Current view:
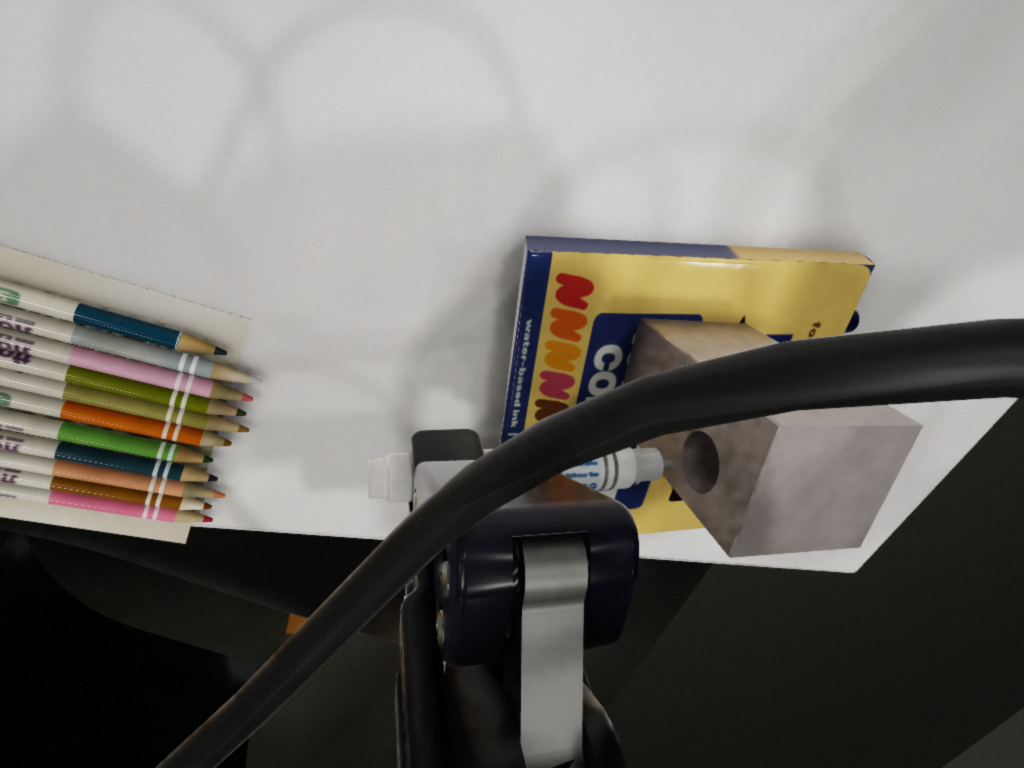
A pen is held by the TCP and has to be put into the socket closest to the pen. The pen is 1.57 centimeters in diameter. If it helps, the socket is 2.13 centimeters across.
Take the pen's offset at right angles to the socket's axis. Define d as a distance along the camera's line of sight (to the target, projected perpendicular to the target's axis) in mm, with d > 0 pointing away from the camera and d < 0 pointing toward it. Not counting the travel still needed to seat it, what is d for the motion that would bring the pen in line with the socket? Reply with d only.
-13

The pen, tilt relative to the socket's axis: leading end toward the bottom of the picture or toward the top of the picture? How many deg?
up, 2 degrees

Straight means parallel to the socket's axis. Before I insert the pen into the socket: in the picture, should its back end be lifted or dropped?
Lifted

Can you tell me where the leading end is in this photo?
[674, 463]

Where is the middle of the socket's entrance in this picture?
[699, 462]

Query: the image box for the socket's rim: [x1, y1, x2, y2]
[681, 430, 719, 493]

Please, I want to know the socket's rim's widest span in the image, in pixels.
63 px

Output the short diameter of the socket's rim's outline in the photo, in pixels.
37 px

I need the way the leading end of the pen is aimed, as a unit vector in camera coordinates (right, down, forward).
[0.96, -0.01, 0.28]

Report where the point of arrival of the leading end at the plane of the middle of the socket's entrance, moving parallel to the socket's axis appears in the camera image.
[678, 462]

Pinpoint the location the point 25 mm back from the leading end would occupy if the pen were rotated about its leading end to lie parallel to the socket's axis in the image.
[611, 464]
